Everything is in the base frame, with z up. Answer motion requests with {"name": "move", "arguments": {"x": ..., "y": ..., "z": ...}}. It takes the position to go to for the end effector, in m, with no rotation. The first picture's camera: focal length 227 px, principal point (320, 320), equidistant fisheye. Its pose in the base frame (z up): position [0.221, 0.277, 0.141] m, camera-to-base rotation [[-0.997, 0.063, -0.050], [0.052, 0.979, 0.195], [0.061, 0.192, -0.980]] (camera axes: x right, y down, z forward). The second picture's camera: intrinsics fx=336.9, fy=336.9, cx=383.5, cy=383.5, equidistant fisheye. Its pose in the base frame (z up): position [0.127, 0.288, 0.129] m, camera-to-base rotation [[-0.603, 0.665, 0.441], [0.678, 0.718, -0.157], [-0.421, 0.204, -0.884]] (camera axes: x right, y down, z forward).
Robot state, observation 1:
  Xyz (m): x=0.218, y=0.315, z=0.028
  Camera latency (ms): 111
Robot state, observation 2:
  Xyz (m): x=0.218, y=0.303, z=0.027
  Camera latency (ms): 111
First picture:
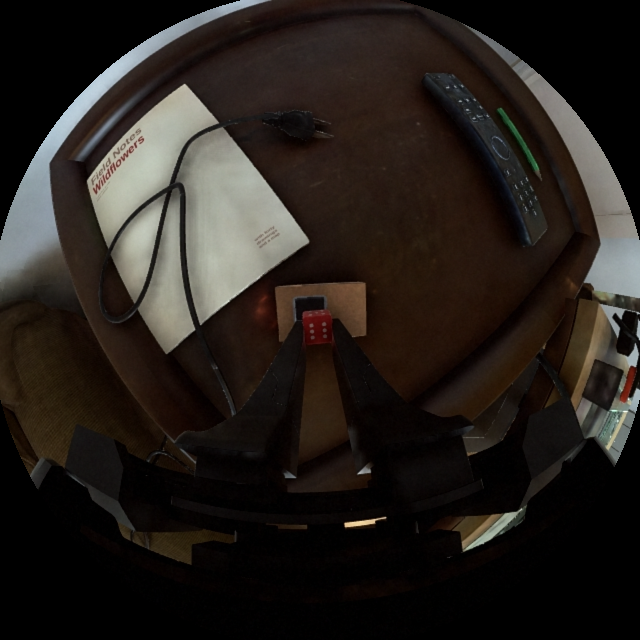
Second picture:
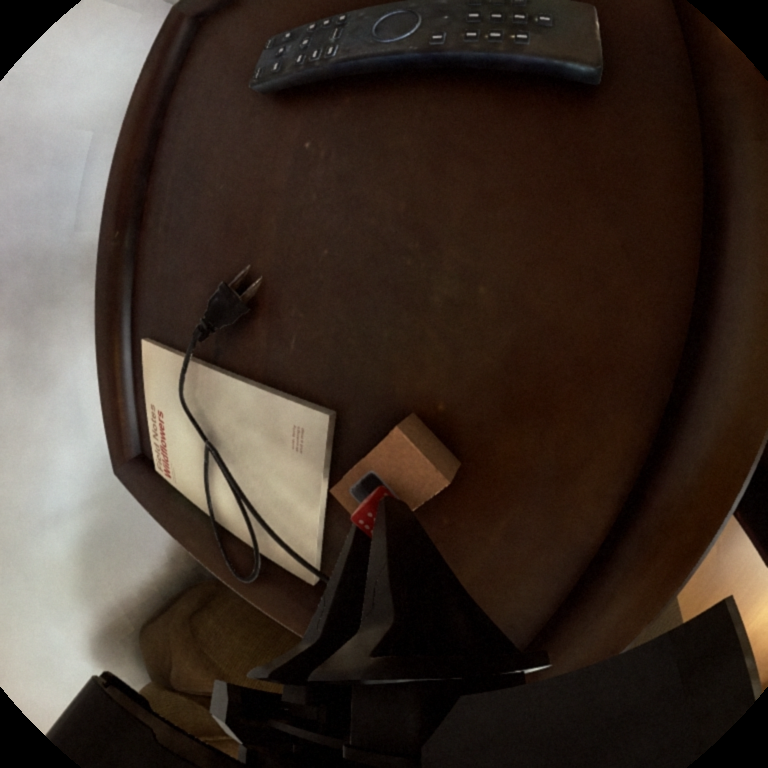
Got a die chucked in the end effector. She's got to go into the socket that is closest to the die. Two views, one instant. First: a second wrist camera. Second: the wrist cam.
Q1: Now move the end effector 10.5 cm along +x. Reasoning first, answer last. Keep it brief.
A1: Now at x=0.218, y=0.303, z=0.027
Move by x=0.105, y=0.000, z=0.000
x: 0.218 + 0.105 = 0.323
y: 0.303 + 0.000 = 0.303
z: 0.027 + 0.000 = 0.027
So: {"name": "move", "arguments": {"x": 0.323, "y": 0.303, "z": 0.027}}

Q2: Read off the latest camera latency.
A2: 111 ms

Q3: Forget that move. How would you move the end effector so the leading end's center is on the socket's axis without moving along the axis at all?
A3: {"name": "move", "arguments": {"x": 0.221, "y": 0.298, "z": 0.027}}

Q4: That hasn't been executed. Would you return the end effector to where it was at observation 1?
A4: {"name": "move", "arguments": {"x": 0.218, "y": 0.315, "z": 0.028}}
